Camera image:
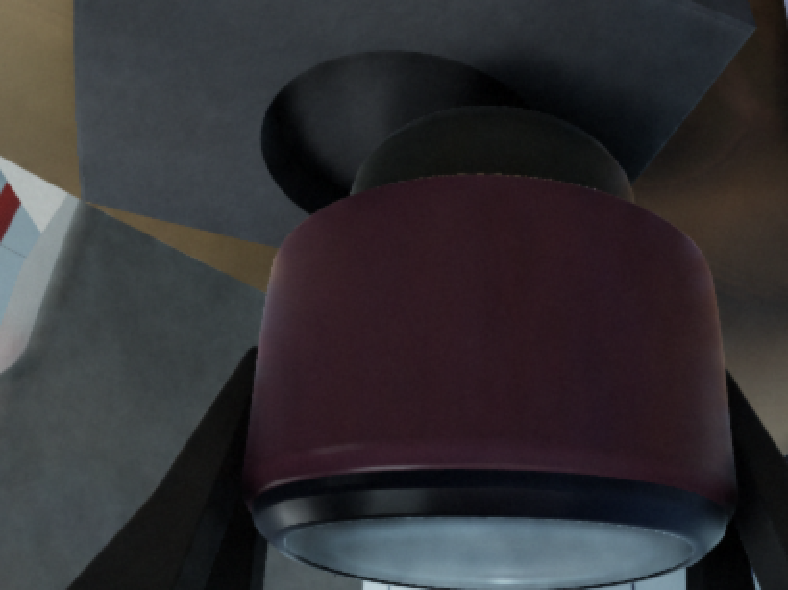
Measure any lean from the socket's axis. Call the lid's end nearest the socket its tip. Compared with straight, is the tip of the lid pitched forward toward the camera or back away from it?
The tip is pitched forward toward the camera.
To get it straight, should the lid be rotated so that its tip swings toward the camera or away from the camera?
Away from the camera
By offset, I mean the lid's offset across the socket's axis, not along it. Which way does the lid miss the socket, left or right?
right
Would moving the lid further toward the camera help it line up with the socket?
Yes
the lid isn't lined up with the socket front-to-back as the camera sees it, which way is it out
back, away from the camera
